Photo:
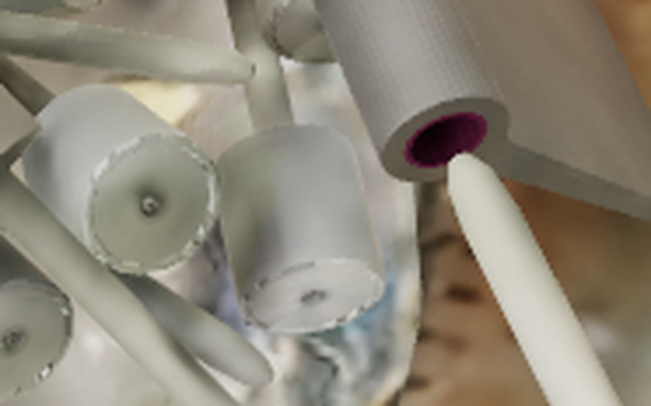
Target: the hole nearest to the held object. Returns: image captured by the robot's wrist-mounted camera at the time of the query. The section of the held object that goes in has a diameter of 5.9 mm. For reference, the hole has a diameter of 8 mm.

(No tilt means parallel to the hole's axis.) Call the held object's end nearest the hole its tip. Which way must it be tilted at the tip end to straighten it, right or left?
right
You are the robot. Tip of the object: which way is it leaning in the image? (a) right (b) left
b
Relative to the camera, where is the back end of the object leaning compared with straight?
Away from the camera
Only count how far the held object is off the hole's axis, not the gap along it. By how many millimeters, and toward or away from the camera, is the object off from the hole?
6 mm toward the camera.
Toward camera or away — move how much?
6 mm away from the camera.
